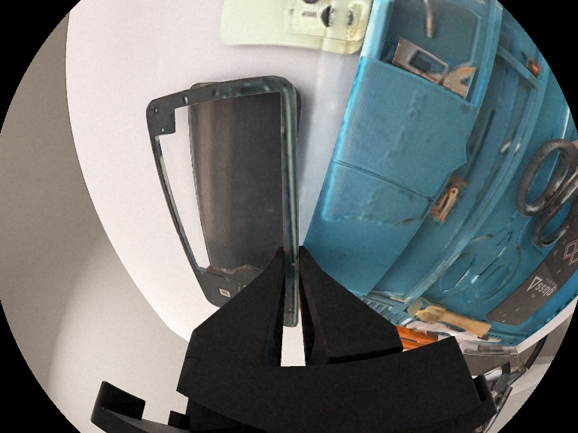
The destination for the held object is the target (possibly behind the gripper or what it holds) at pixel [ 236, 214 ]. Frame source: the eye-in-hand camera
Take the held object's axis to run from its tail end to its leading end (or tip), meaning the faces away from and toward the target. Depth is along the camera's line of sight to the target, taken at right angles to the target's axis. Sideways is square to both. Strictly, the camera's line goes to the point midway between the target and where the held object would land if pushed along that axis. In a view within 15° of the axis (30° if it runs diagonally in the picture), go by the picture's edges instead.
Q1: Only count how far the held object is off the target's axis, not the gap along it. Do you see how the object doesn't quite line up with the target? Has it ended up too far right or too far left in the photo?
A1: It's ended up too far right.
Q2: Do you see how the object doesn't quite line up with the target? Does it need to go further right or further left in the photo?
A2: It needs to go further left.
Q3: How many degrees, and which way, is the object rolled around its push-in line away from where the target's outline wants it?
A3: 10° counterclockwise.
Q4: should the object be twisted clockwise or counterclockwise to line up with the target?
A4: clockwise
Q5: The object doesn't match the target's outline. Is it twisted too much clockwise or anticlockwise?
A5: anticlockwise
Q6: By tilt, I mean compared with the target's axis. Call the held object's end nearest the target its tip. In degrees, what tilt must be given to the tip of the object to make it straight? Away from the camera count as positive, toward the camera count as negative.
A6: -5°
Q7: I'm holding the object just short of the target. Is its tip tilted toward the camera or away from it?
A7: Away from the camera.
